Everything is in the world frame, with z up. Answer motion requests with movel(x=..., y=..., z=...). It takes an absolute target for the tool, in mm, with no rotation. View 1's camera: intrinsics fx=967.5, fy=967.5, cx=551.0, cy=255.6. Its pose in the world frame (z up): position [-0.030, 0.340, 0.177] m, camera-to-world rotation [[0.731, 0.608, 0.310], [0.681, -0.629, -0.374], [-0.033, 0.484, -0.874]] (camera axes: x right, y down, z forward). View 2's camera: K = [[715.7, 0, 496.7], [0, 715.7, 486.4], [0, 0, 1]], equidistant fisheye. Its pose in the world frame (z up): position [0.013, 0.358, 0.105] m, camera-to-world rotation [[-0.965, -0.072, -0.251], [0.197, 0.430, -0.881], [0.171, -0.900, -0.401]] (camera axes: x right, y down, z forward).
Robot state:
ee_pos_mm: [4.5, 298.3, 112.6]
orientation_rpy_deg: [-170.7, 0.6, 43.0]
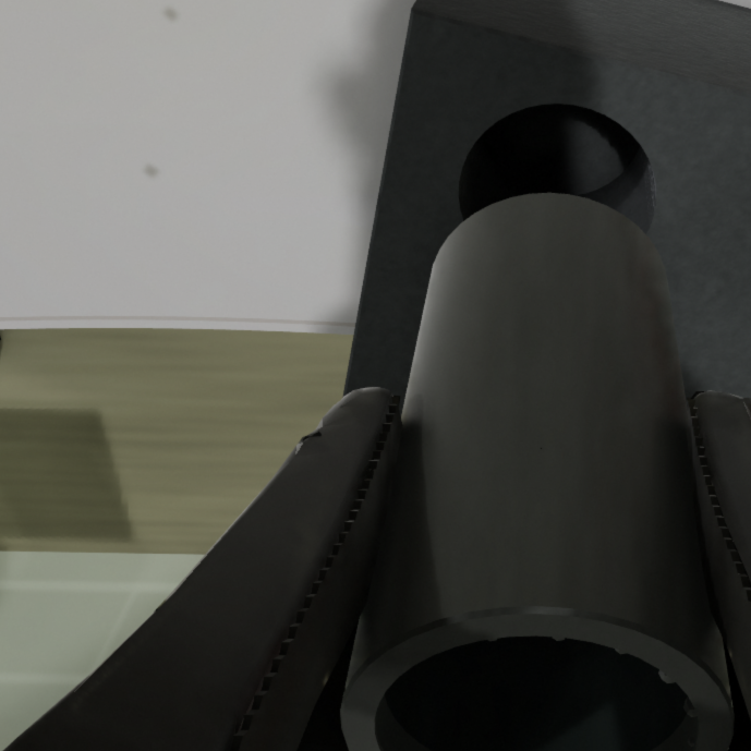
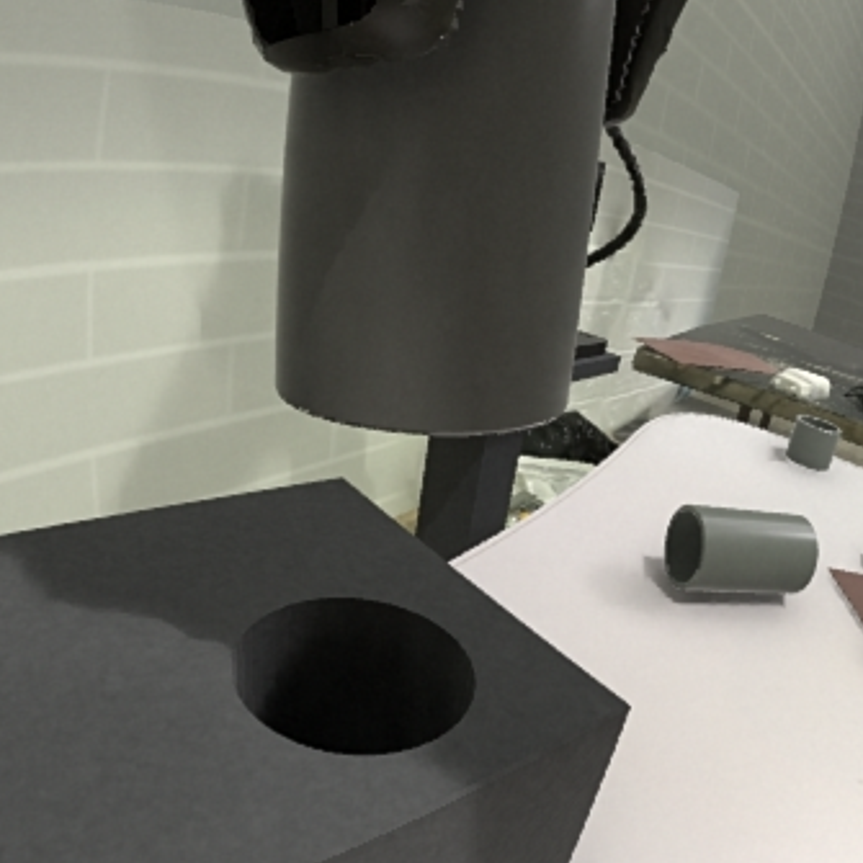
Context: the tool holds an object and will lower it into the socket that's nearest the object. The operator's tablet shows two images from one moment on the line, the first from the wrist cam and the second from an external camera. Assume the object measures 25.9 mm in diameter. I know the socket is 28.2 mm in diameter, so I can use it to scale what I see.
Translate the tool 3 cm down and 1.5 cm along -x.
movel(x=-10.5, y=298.3, z=82.6)
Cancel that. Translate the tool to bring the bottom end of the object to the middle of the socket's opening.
movel(x=7.7, y=294.9, z=78.4)
